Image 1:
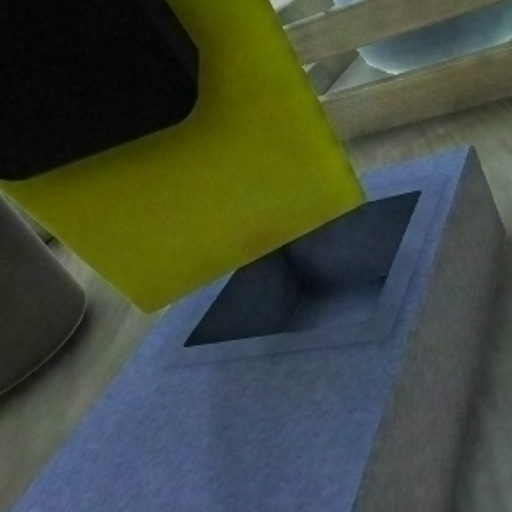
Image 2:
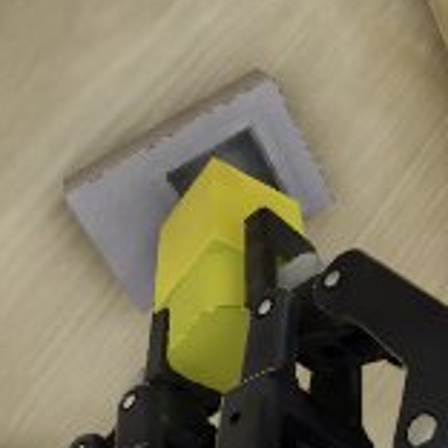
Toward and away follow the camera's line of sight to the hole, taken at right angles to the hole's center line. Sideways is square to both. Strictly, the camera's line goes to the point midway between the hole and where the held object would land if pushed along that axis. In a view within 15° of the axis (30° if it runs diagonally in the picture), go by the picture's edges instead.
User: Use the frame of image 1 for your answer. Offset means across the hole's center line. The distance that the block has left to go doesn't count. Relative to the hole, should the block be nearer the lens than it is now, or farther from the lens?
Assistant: Farther
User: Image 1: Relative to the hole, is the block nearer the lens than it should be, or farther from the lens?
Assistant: Nearer
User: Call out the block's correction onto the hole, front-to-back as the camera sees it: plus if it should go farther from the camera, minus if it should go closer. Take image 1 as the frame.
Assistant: +3.9 mm
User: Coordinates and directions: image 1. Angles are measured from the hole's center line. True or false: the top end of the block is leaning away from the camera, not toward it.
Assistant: False
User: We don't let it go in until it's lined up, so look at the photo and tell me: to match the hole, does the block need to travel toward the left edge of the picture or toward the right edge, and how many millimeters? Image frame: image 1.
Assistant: Toward the right edge, 3.5 mm
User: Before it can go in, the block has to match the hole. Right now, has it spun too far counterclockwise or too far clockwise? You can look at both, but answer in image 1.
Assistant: counterclockwise
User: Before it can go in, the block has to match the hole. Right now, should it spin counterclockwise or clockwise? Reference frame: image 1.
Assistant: clockwise
